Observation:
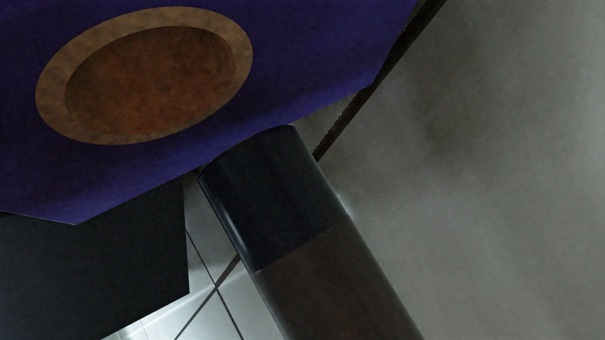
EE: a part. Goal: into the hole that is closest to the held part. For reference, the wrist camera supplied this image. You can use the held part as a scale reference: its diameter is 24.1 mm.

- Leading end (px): (247, 154)
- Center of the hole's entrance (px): (160, 89)
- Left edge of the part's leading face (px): (197, 181)
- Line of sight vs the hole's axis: 57°
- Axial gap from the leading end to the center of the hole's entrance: 1.23 cm
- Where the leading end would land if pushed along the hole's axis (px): (223, 108)
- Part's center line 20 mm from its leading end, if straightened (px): (290, 236)

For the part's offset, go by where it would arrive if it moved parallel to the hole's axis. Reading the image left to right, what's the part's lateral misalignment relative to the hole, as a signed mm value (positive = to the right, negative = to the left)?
+9.0 mm

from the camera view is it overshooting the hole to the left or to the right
to the right

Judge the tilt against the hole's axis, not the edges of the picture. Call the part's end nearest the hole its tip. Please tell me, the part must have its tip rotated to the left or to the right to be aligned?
To the right.

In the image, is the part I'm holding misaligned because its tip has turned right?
No

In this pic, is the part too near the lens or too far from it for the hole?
Too far

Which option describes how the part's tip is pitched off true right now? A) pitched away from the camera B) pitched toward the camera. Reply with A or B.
B

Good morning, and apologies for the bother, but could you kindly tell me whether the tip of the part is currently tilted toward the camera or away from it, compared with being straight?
Toward
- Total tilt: 5°
